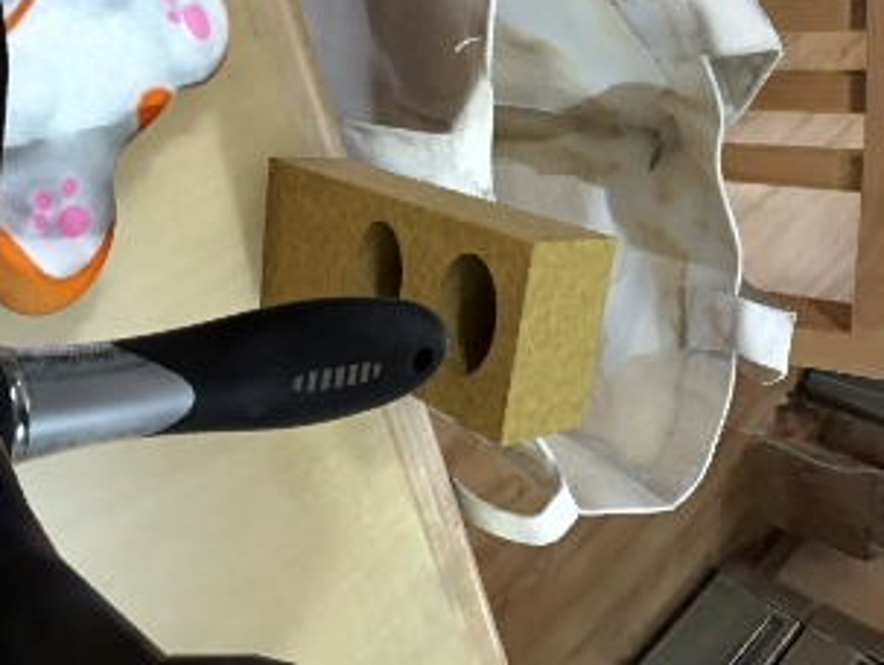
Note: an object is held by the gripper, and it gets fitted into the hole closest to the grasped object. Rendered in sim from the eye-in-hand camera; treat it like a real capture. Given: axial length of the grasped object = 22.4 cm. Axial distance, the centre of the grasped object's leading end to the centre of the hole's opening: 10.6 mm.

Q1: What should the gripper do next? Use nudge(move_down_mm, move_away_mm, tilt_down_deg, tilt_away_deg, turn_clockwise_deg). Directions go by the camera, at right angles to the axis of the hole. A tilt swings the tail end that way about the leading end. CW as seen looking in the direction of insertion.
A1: nudge(-6.4, 2.4, 0, 2, 0)

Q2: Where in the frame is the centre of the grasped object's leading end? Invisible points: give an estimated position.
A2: [444, 343]

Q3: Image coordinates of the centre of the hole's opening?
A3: [464, 315]

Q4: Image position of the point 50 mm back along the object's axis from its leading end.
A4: [282, 368]

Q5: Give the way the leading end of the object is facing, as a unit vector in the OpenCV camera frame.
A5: [0.75, -0.08, 0.65]

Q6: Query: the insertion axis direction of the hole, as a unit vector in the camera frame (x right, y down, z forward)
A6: [0.77, -0.08, 0.63]

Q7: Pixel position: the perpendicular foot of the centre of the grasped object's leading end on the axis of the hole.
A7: [434, 319]

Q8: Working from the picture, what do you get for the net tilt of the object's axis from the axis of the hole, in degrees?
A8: 2 degrees

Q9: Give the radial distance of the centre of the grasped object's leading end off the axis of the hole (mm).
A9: 6.8 mm
